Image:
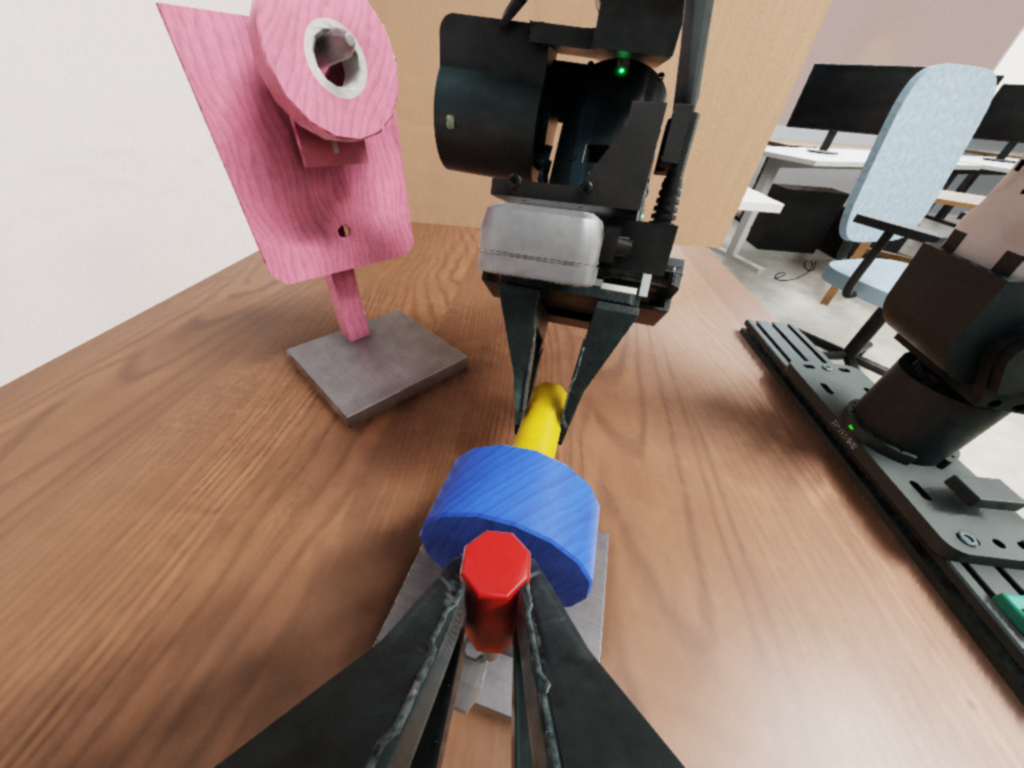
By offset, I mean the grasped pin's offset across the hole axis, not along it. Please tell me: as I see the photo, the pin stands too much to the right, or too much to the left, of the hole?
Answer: Too much to the right

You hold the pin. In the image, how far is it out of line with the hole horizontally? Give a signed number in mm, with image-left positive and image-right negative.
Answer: -5 mm

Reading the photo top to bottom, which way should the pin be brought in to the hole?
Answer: Toward the top

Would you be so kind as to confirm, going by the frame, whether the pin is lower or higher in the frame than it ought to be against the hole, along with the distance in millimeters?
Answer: Lower, 4 mm

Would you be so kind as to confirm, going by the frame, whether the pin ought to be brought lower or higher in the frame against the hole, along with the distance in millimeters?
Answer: Higher, 4 mm

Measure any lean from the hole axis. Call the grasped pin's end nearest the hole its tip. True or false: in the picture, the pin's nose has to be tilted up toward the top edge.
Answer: True

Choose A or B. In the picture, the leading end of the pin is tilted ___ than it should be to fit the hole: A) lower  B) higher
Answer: A

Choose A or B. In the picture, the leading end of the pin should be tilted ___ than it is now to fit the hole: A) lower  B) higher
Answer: B
